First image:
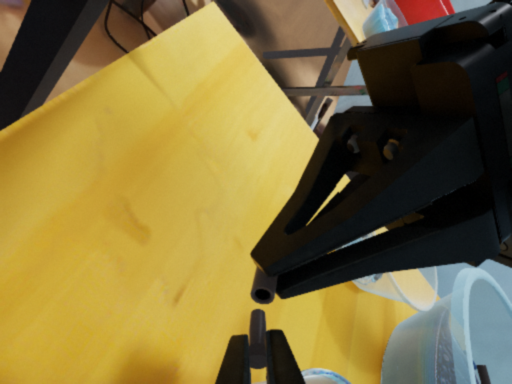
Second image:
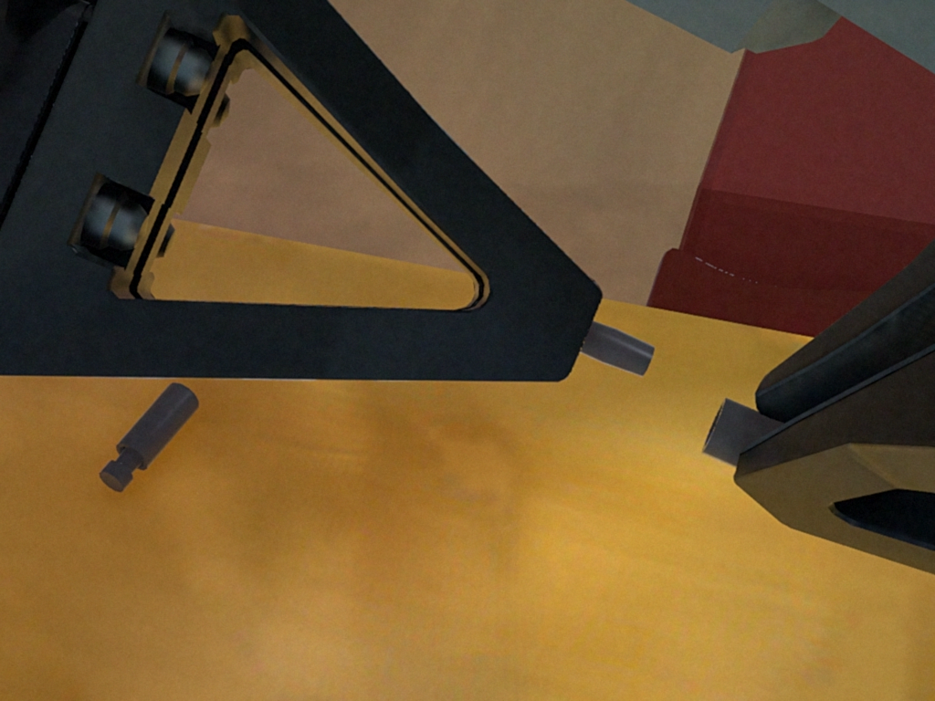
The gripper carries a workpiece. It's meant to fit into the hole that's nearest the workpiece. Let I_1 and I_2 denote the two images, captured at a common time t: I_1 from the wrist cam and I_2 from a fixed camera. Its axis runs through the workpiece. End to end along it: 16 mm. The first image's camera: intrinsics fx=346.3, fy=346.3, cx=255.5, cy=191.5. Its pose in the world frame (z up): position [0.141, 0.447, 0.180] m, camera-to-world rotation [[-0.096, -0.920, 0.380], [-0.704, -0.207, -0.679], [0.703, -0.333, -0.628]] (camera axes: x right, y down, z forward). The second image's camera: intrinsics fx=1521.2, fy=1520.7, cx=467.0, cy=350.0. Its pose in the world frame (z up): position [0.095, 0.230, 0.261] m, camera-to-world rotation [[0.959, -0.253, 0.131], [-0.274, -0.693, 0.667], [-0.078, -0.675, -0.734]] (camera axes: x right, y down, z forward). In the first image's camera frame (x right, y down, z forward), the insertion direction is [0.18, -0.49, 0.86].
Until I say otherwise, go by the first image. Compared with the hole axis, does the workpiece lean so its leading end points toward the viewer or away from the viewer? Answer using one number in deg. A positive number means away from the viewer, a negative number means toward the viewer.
0
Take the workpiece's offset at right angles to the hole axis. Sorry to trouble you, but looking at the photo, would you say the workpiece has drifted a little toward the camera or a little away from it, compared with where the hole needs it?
toward
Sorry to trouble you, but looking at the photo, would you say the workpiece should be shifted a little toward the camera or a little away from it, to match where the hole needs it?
away
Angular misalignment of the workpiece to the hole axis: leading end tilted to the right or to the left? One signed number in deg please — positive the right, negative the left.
-9
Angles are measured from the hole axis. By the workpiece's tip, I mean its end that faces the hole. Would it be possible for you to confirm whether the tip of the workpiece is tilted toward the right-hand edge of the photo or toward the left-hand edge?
It is tilted toward the left-hand edge.
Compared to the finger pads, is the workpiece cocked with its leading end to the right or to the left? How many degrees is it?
right, 3 degrees
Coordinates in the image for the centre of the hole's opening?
[262, 295]
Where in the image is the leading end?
[257, 313]
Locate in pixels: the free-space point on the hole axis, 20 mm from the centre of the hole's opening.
[251, 345]
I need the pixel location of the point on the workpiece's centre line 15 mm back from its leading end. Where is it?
[257, 358]
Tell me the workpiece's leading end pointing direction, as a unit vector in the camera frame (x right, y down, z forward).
[0.01, -0.52, 0.86]
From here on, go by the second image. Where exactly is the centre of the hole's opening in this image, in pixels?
[713, 426]
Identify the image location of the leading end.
[648, 361]
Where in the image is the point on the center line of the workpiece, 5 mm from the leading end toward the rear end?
[615, 348]
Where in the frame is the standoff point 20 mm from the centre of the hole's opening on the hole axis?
[583, 368]
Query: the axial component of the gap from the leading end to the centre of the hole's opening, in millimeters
12.0 mm
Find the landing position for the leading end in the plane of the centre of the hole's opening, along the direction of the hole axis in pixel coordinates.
[727, 395]
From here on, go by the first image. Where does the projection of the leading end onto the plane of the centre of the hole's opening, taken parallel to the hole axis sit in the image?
[263, 286]
